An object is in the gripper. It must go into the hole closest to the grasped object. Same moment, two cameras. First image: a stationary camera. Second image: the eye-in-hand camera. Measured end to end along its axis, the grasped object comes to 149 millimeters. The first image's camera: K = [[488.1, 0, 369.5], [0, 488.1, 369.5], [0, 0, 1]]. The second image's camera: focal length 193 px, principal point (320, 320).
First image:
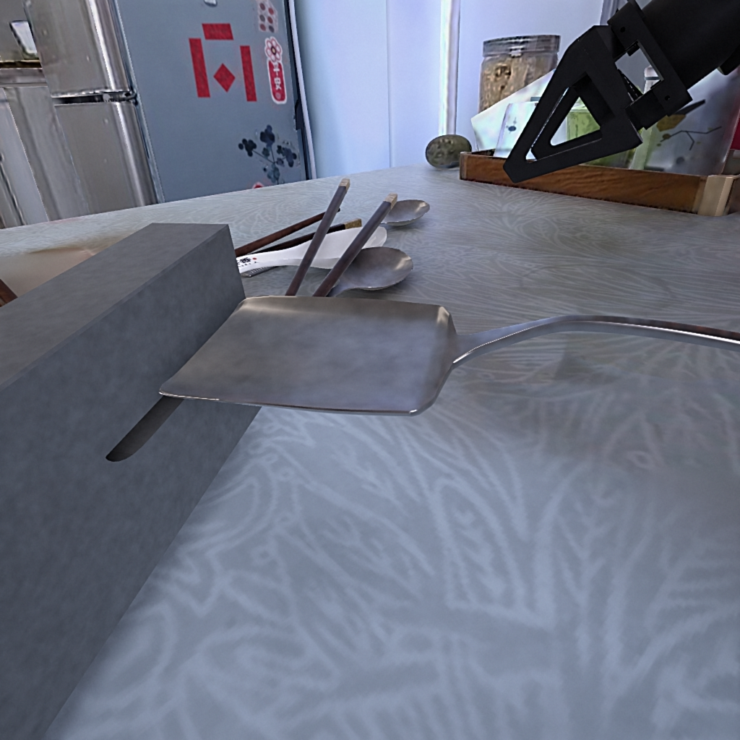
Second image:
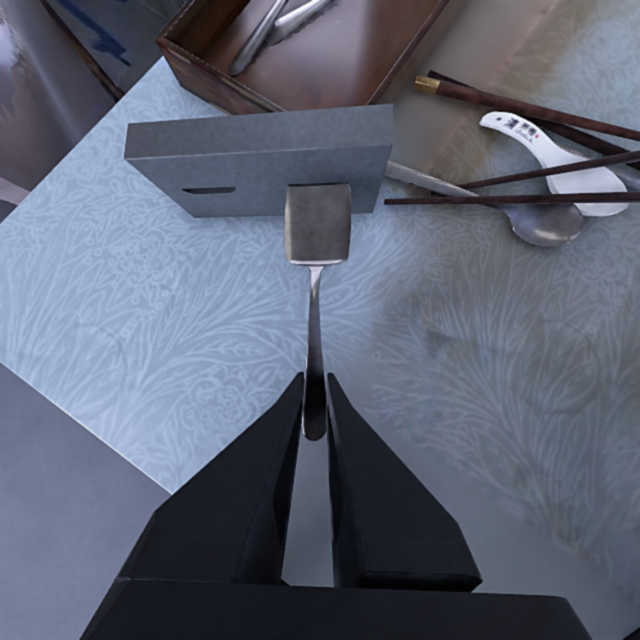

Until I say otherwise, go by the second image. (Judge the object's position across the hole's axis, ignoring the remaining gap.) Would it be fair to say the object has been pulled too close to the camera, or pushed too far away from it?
pulled
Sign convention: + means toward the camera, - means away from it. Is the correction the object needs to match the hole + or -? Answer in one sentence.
The correction is -.
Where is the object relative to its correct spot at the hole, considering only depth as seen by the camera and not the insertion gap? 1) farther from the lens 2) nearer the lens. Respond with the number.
2
